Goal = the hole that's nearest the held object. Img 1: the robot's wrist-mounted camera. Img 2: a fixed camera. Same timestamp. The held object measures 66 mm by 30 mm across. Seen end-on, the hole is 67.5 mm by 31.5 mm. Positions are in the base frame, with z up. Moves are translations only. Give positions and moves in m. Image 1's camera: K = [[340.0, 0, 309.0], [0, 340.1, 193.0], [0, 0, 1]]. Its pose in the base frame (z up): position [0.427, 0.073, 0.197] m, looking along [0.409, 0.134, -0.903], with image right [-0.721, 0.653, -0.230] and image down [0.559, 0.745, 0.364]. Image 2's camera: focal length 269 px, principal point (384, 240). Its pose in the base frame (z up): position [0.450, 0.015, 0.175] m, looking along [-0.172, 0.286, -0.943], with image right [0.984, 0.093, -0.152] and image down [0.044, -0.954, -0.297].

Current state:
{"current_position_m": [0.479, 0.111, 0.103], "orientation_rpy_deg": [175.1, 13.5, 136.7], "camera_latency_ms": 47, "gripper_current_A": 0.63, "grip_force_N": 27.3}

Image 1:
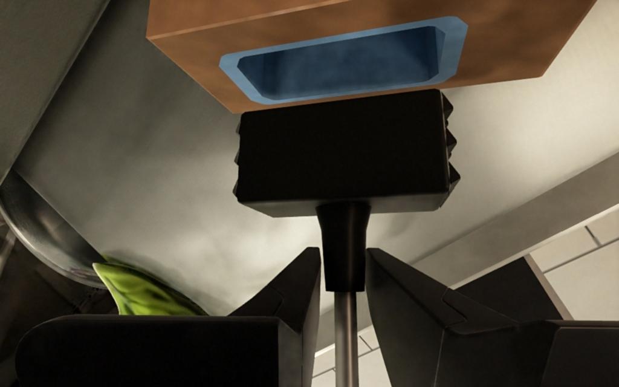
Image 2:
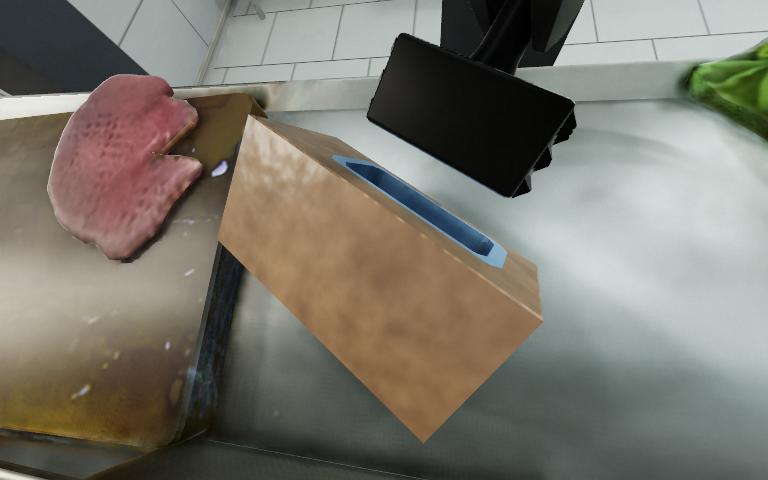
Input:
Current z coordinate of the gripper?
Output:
0.103 m

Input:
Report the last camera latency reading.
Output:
47 ms
